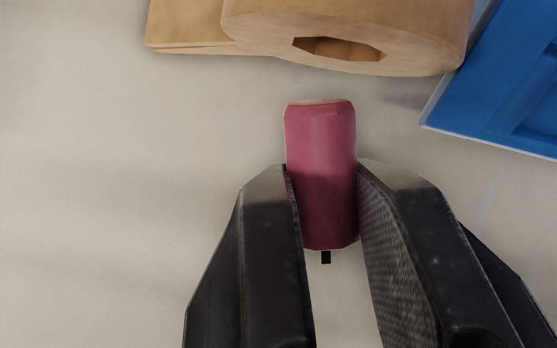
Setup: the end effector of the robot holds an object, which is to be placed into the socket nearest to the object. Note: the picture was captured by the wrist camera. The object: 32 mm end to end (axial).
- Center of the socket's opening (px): [338, 49]
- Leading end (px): [317, 101]
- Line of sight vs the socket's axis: 78°
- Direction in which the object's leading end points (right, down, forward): [-0.07, -0.97, -0.21]

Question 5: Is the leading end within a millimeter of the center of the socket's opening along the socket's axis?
No
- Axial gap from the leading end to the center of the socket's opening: 8.5 mm
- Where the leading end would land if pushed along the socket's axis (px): [325, 56]

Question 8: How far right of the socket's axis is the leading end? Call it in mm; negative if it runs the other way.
-2.0

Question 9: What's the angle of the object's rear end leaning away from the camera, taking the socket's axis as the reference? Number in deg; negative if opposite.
+11

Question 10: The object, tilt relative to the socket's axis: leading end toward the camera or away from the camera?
Toward

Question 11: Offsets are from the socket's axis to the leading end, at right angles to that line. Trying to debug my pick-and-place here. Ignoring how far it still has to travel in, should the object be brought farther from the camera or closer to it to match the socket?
Closer

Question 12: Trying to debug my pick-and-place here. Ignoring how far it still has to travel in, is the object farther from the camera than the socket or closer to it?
Farther
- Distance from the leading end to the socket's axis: 7.2 mm
